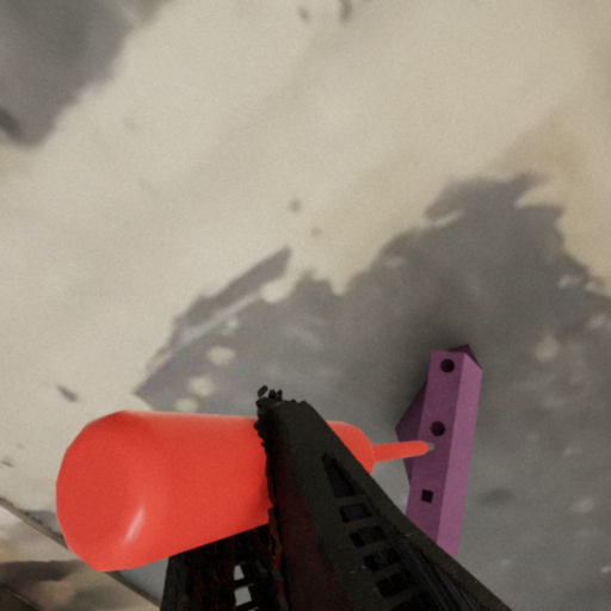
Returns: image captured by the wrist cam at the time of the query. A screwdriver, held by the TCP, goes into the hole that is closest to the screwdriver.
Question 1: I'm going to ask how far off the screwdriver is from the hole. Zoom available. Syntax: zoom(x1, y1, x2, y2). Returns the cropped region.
zoom(380, 390, 500, 510)
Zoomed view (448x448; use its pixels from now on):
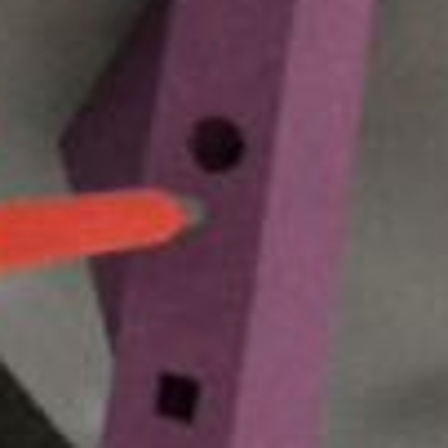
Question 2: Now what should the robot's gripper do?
Swing the screwdriver's rear end 8.4° toward the top of the picture and 5.2° further from the camera, pivoting on its leading end. Shift the screwdriver 8.5 mm toward the top of the picture and 6.3 mm further from the camera. Then guide it straight in.
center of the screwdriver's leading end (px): (191, 210)
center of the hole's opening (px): (215, 144)
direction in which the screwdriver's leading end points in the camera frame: [0.50, 0.19, 0.84]
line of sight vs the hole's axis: 19.6°
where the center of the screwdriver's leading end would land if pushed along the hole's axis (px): (235, 228)
